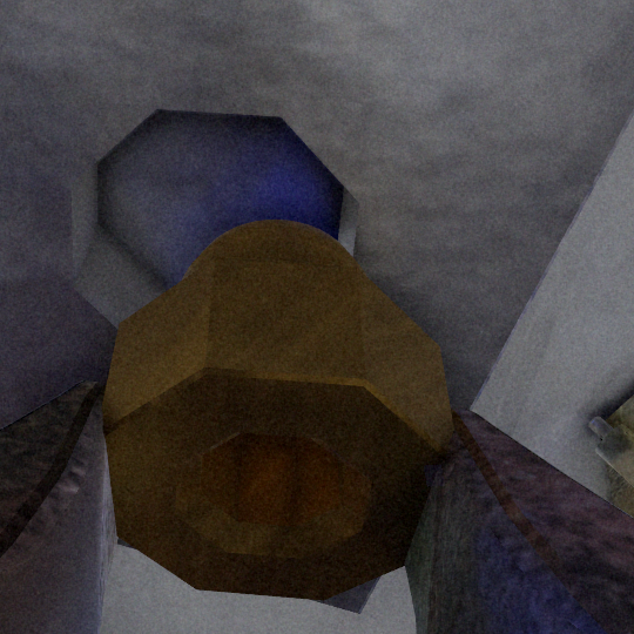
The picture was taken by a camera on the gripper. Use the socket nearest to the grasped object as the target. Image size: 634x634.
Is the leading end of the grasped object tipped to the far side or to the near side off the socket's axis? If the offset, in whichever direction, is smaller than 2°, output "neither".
Near side
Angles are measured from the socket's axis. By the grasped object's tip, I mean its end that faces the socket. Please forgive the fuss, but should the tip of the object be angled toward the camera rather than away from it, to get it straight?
No
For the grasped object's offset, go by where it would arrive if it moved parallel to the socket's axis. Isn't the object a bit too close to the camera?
No
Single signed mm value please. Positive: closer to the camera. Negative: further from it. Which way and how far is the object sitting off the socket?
-2
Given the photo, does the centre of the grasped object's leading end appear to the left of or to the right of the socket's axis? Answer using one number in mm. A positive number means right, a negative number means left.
6
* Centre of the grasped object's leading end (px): (275, 283)
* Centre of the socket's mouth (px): (211, 246)
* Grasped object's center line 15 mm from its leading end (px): (272, 418)
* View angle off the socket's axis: 27°
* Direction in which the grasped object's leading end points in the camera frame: [0.08, -0.60, 0.79]
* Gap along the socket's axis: 2 mm
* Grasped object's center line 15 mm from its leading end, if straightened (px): (275, 387)
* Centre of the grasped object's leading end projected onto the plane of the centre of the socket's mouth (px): (275, 269)
